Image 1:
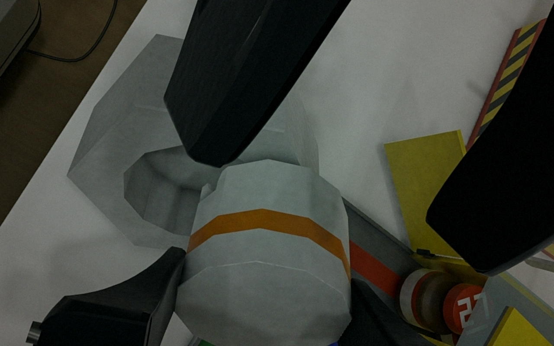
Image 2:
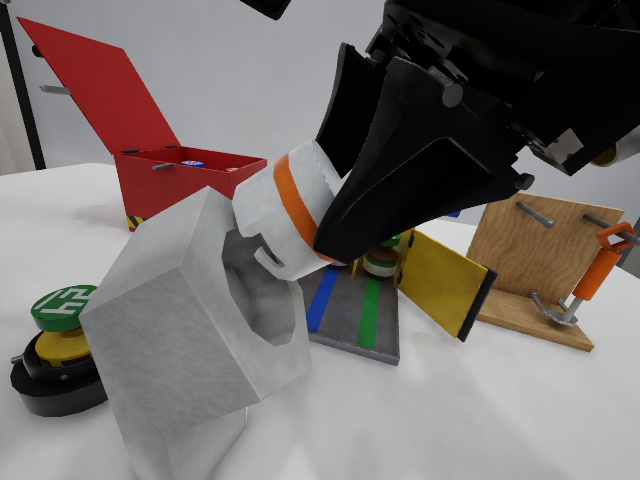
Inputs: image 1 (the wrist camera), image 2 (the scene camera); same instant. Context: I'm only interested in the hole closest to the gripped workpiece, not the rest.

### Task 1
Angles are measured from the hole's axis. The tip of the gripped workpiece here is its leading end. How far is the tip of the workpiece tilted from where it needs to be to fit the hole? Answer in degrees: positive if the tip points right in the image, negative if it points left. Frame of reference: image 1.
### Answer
+3°

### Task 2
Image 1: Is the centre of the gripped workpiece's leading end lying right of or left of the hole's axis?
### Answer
Right

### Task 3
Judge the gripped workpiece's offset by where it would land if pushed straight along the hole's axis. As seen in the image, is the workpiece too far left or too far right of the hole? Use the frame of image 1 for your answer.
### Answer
Too far right

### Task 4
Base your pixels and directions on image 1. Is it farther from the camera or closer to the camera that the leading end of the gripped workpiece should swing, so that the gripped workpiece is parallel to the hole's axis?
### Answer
Closer

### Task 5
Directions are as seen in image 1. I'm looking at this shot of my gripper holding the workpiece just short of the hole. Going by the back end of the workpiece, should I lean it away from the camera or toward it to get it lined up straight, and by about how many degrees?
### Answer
Away from the camera, 5°

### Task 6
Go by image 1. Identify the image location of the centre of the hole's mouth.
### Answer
x=198, y=197

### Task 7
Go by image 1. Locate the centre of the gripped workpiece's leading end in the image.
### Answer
x=272, y=214

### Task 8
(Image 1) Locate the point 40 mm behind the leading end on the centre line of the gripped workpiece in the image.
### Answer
x=263, y=295

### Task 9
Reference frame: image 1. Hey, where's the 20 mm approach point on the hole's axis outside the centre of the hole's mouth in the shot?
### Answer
x=191, y=235

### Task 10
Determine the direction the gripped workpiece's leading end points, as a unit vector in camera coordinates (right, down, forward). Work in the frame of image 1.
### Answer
[0.07, -0.69, 0.72]

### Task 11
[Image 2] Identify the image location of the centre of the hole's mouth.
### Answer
x=264, y=282

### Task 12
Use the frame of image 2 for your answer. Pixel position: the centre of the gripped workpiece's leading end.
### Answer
x=270, y=231

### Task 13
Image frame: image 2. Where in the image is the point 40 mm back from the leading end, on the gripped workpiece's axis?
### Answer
x=328, y=199

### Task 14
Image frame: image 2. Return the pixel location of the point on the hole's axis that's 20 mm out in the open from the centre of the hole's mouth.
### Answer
x=298, y=267

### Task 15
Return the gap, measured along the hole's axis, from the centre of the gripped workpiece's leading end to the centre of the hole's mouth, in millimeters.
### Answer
7.5 mm

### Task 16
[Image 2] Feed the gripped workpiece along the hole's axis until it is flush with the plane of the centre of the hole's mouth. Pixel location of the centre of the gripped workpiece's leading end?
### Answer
x=259, y=237

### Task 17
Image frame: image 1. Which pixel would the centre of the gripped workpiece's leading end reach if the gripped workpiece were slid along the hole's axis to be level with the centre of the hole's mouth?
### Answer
x=272, y=200
